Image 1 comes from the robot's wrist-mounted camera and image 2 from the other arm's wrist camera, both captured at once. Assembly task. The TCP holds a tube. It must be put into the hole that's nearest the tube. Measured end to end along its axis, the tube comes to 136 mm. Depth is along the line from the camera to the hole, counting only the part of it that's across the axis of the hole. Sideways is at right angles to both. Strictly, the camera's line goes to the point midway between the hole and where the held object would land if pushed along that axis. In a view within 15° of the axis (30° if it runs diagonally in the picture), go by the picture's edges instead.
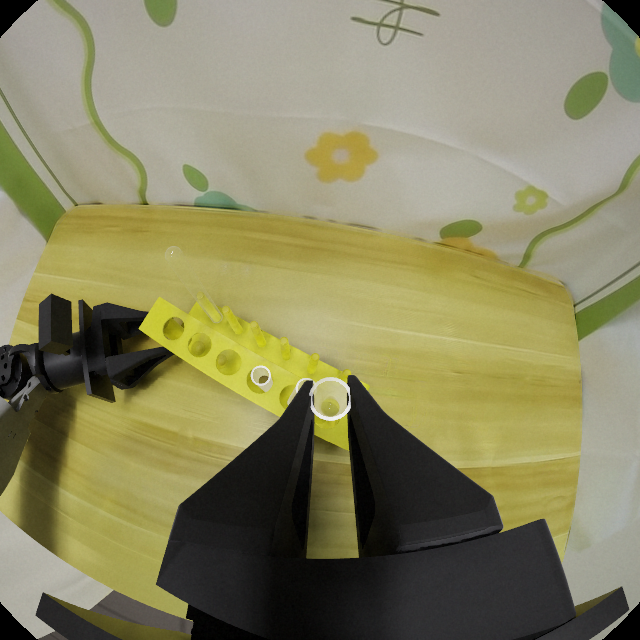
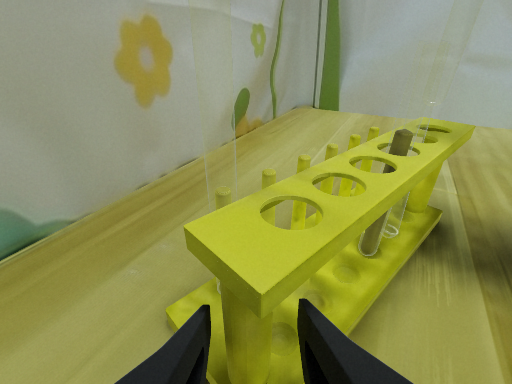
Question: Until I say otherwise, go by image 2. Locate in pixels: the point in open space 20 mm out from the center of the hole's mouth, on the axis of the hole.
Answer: (443, 99)

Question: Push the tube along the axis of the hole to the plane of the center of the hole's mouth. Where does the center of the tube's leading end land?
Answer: (423, 127)

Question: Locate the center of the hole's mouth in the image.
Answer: (433, 128)

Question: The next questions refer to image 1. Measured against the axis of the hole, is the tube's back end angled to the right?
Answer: no

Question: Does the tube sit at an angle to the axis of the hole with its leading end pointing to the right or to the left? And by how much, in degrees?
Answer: right, 6°

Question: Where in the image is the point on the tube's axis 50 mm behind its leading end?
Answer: (330, 405)

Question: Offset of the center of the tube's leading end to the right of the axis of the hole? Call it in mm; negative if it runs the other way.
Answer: +1.0

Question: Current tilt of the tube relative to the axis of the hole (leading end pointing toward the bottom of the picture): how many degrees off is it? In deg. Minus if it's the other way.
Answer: -1

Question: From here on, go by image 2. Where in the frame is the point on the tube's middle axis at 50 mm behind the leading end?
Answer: (460, 22)

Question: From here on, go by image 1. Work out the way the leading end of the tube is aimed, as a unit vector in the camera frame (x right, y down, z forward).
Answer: [0.03, 0.31, 0.95]

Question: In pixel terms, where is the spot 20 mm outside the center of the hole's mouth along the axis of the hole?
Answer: (329, 415)

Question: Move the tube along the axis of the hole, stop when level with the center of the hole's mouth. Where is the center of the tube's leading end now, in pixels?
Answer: (328, 408)

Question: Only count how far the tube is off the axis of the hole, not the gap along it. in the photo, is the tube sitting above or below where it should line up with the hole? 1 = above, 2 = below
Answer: 1

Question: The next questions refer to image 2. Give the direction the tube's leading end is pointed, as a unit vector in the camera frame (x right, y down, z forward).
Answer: [0.03, 0.81, 0.58]

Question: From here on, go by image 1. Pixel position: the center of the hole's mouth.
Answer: (326, 415)

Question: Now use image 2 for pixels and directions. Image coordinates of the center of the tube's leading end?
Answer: (430, 106)

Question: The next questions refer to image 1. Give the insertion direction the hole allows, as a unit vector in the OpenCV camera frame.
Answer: [-0.08, 0.32, 0.94]

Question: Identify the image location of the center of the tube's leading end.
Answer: (330, 407)

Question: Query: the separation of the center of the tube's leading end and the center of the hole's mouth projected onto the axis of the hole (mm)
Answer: 15.2 mm

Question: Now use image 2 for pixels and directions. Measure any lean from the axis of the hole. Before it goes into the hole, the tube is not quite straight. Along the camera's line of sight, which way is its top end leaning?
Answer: Toward the camera

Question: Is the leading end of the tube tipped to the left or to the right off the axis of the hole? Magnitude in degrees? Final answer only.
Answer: left, 2°

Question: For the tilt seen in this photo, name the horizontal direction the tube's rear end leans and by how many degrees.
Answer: Right, 2°
